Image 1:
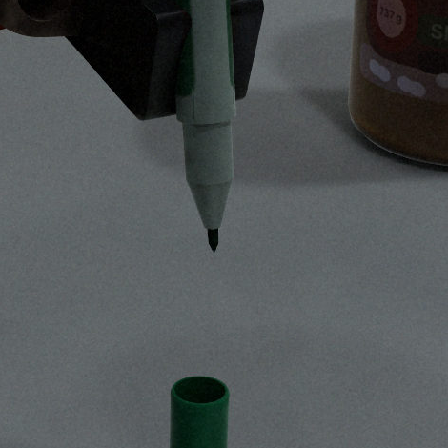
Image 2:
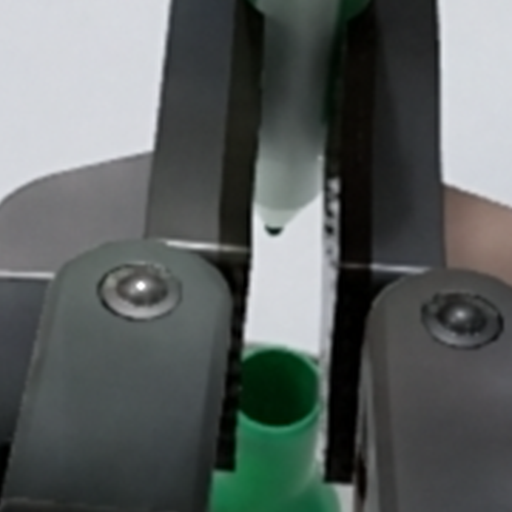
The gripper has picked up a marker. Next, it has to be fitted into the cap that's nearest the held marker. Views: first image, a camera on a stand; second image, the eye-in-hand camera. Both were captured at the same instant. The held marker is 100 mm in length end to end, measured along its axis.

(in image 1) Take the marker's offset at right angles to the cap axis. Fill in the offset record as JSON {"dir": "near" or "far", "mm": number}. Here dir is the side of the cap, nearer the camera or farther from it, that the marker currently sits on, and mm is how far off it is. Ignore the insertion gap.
{"dir": "far", "mm": 1}
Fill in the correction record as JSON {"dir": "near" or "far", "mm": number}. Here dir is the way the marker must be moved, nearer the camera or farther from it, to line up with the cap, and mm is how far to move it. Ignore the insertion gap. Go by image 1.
{"dir": "near", "mm": 1}
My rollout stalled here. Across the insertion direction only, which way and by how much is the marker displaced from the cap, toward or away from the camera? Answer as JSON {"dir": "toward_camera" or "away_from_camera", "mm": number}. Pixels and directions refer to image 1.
{"dir": "away_from_camera", "mm": 1}
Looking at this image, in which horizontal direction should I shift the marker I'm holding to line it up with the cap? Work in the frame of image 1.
To the left.
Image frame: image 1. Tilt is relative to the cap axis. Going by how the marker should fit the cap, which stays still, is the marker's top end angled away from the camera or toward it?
The top end is angled 8 degrees away from the camera.
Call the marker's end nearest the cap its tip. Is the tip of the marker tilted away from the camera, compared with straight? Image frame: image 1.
No
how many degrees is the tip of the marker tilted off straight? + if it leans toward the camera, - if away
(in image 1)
+8°
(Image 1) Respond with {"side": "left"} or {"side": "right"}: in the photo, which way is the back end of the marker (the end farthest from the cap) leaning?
{"side": "left"}
